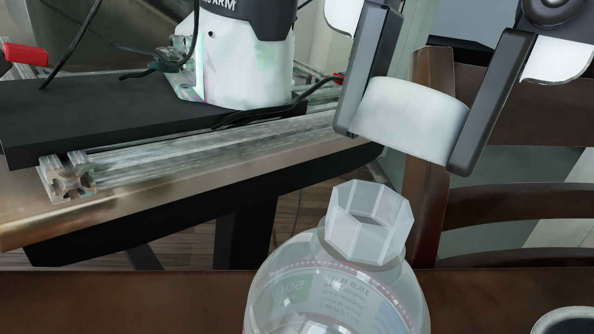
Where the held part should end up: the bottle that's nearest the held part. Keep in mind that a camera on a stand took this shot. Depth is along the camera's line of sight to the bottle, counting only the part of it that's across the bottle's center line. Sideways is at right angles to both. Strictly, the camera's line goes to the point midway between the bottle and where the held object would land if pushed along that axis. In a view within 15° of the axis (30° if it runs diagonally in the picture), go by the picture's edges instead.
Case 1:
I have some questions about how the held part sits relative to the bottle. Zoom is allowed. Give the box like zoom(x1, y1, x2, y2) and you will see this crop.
zoom(270, 80, 500, 310)
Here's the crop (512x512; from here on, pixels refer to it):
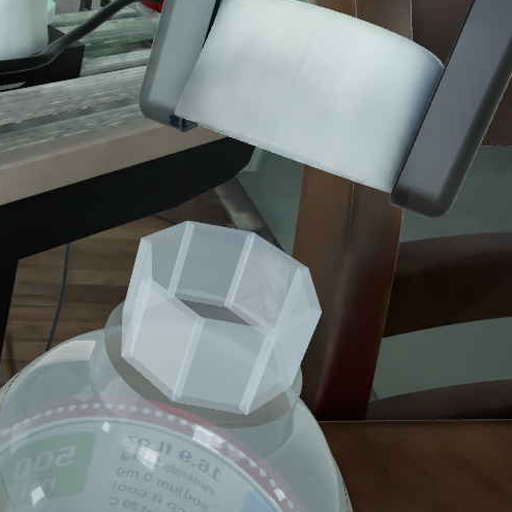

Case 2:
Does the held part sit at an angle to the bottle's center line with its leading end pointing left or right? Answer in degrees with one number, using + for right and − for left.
-3

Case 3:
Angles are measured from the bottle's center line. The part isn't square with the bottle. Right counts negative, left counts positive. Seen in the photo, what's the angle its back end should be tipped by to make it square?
3°

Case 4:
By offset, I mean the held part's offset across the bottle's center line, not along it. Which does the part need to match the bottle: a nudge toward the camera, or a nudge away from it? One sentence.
It needs a nudge toward the camera.

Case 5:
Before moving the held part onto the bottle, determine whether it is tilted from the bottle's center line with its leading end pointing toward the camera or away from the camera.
Toward

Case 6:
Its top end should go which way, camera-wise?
Toward the camera.

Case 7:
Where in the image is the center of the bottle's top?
(229, 273)

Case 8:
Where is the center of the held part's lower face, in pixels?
(281, 153)

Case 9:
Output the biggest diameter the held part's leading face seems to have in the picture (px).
238 px

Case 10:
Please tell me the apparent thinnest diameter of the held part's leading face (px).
5 px

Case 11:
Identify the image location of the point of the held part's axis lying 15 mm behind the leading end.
(325, 43)

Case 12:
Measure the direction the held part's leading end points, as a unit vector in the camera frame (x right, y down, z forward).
[-0.34, 0.93, 0.12]

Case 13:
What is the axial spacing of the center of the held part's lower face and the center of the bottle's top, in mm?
14.2 mm

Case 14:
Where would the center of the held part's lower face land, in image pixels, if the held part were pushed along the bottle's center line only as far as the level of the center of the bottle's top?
(251, 242)

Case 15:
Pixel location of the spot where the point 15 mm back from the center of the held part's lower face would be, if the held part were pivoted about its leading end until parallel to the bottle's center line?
(318, 45)

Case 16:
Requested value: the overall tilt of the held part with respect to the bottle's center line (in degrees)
25 degrees
